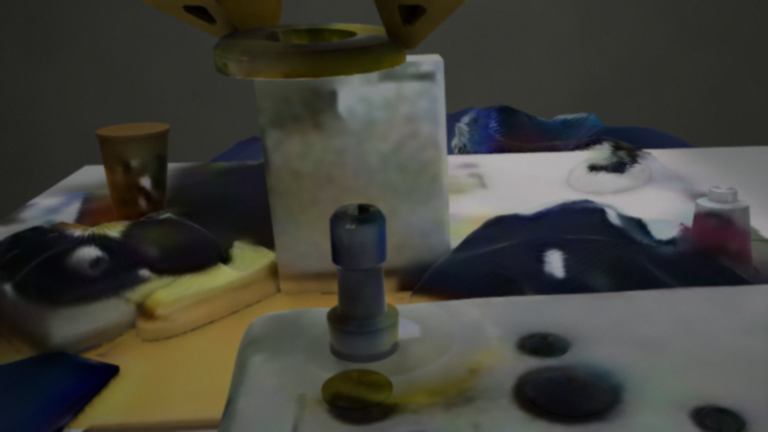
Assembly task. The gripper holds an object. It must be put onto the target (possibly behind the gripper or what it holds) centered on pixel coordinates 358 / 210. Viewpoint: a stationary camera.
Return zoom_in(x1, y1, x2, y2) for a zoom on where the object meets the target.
zoom_in(190, 0, 510, 320)
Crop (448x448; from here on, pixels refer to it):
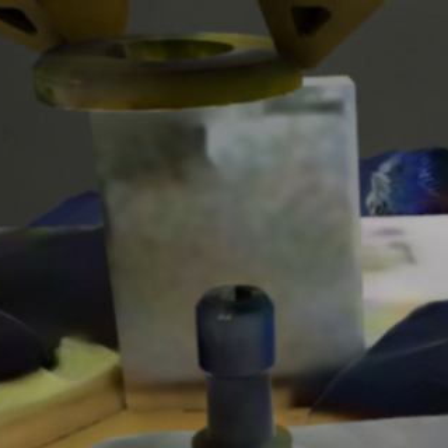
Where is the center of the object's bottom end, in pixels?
(169, 90)
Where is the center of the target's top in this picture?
(235, 294)
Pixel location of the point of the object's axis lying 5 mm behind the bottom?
(167, 53)
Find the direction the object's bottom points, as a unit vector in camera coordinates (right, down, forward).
[0.03, 0.94, 0.34]
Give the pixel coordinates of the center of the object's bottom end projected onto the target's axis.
(227, 93)
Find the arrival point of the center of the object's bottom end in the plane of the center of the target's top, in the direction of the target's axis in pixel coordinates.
(180, 283)
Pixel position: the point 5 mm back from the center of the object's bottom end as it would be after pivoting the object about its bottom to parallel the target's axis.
(167, 53)
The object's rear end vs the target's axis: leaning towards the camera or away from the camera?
towards
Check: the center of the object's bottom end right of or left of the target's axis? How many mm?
left, 7.8 mm
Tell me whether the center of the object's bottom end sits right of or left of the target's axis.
left
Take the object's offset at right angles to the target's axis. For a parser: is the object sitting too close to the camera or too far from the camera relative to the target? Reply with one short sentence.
It is too far from the camera.
